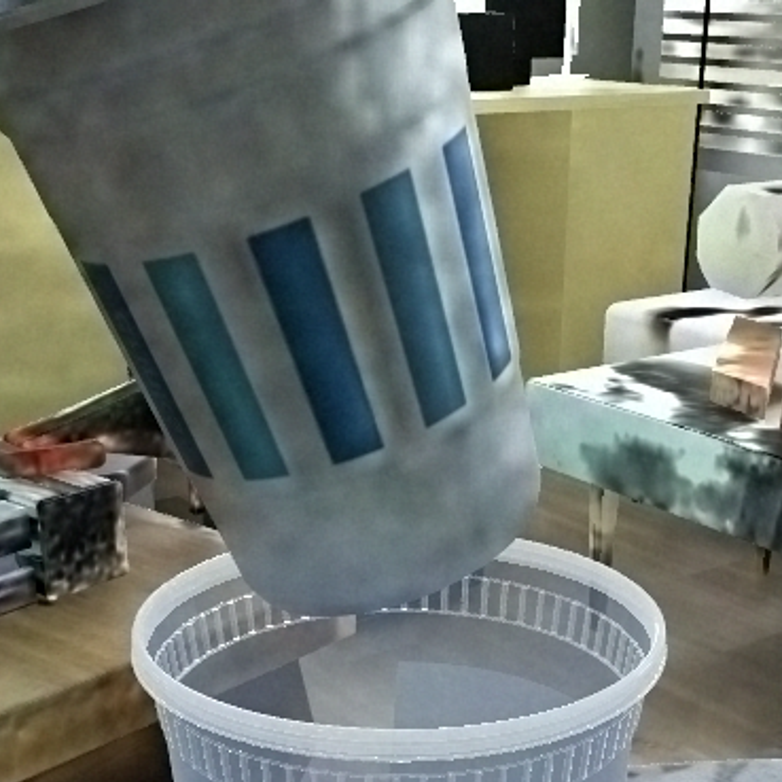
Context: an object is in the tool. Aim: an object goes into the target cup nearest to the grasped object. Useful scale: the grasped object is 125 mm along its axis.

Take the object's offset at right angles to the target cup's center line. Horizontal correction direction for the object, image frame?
right

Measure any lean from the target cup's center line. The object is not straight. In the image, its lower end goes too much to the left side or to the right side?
right

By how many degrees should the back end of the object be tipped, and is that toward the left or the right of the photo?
17°, toward the right.

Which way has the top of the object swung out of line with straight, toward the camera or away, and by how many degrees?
Toward the camera, 7°

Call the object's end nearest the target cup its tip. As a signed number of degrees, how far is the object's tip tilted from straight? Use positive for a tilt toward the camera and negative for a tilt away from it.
-7°

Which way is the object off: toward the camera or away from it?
Away from the camera, 5.9 mm.

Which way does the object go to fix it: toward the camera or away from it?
Toward the camera, 5.9 mm.

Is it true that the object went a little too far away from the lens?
Yes
